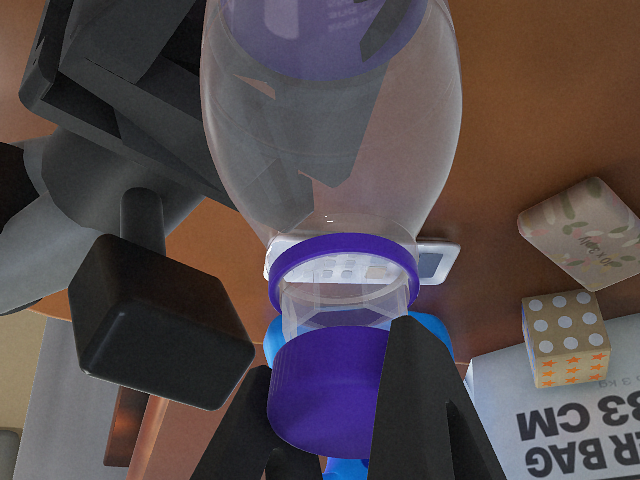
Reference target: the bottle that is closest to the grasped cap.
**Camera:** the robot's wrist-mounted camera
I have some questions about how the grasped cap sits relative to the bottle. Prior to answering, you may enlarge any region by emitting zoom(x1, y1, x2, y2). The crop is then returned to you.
zoom(270, 260, 490, 480)
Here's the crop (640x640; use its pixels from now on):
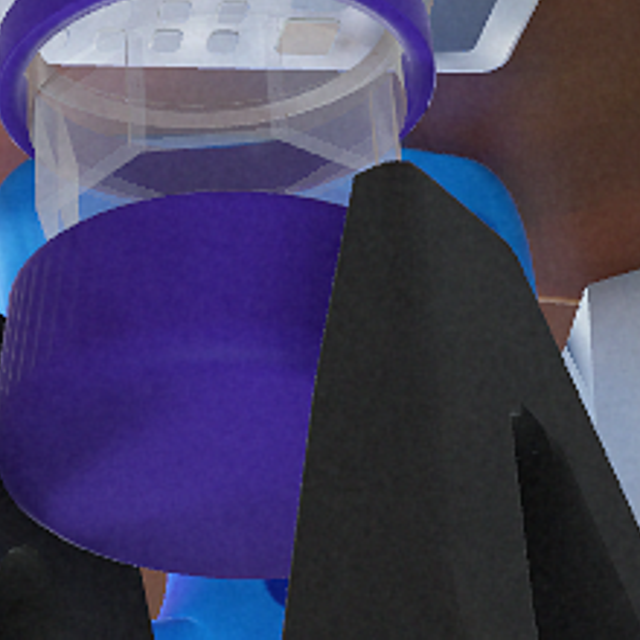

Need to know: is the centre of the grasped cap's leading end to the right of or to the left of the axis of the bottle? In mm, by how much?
Right, 0.4 mm

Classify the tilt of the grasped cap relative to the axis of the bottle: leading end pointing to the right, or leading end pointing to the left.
Right

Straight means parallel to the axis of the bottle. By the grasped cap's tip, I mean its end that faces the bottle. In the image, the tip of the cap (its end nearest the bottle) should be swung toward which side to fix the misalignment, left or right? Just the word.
left

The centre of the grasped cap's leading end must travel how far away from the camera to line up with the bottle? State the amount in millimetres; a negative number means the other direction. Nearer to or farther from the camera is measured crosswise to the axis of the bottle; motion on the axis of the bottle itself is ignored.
-4.5

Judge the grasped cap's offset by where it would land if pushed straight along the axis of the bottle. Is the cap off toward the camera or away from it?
away

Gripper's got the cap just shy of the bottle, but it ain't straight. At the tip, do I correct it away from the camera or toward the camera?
Toward

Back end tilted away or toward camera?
toward
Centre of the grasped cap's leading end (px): (239, 319)
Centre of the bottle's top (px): (225, 228)
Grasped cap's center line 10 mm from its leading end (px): (236, 463)
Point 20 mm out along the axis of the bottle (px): (246, 535)
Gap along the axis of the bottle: 4.2 mm
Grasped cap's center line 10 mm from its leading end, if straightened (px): (249, 469)
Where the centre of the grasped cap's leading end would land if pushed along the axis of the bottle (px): (234, 260)
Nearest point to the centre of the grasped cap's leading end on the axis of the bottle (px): (229, 288)
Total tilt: 7 deg
